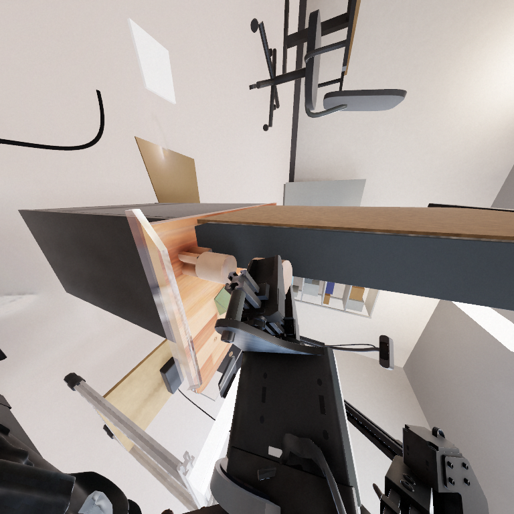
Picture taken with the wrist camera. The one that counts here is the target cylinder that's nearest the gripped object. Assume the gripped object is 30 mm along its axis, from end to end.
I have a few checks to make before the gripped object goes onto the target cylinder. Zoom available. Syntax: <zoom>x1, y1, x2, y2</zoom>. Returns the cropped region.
<zoom>210, 230, 310, 330</zoom>
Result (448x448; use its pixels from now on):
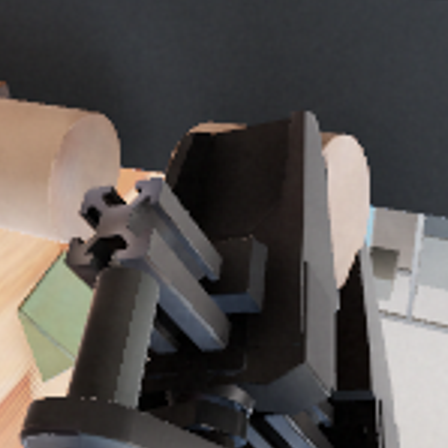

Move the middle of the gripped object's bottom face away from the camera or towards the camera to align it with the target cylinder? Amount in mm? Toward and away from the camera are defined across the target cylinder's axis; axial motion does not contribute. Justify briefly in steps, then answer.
Leading end at (205, 191), target cylinder at (87, 178)
Gap along the axis ≈ 27.5 mm
Pushed straight on, it lands at (89, 170)
Its miss has a component of 0.5 px away from the camera
Scale that way ≈ 2.31 px/mm
Offset = 0.5 / 2.31 = 0.2 mm
=> 0.2 mm towards

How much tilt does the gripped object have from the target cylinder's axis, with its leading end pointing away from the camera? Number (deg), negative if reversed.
15
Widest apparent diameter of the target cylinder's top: 135 px
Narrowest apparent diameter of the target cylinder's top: 68 px
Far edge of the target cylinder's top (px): (118, 183)
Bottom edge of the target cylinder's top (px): (74, 245)
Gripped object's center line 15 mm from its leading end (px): (267, 202)
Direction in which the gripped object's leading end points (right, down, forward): [-0.81, -0.07, 0.58]
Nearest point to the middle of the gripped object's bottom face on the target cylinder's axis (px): (203, 200)
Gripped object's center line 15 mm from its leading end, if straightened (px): (274, 204)
